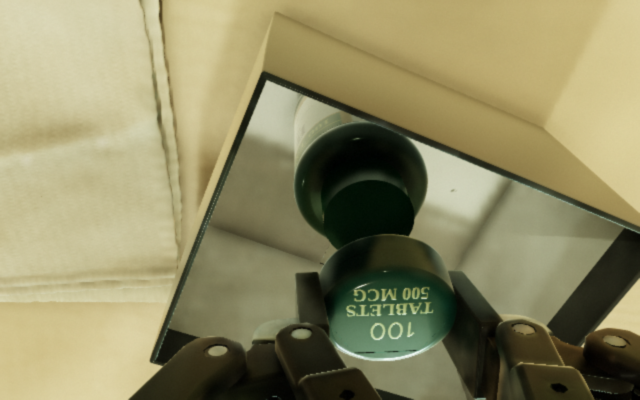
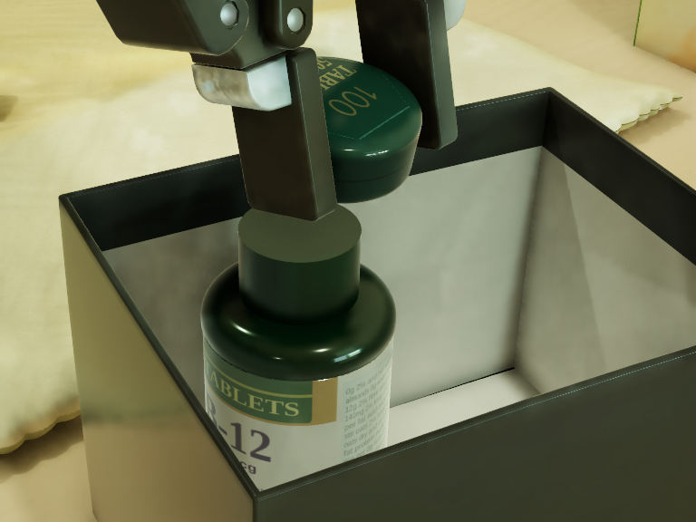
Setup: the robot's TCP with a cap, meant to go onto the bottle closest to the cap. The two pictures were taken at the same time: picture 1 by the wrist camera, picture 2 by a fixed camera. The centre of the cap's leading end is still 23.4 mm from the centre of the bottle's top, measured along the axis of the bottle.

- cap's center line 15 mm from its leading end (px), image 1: (388, 320)
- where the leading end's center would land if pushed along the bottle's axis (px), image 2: (327, 236)
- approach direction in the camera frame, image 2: [-0.03, 0.83, 0.56]
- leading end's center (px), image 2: (329, 153)
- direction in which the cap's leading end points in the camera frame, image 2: [-0.15, 0.75, 0.64]
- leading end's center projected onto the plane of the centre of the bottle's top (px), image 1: (372, 240)
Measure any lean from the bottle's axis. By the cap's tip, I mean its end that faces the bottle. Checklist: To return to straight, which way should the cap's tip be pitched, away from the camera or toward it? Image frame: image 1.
The tip should be pitched 9° away from the camera.
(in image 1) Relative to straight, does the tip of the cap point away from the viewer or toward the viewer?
toward
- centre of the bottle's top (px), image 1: (368, 221)
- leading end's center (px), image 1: (382, 281)
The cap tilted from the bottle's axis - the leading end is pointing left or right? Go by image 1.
right
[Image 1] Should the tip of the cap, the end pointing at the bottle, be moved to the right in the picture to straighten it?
No
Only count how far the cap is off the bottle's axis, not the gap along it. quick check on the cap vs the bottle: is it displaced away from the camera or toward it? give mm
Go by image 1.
away from the camera, 8 mm
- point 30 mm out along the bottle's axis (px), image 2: (301, 121)
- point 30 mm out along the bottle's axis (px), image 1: (381, 273)
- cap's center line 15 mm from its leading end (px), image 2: (338, 101)
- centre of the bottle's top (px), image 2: (299, 228)
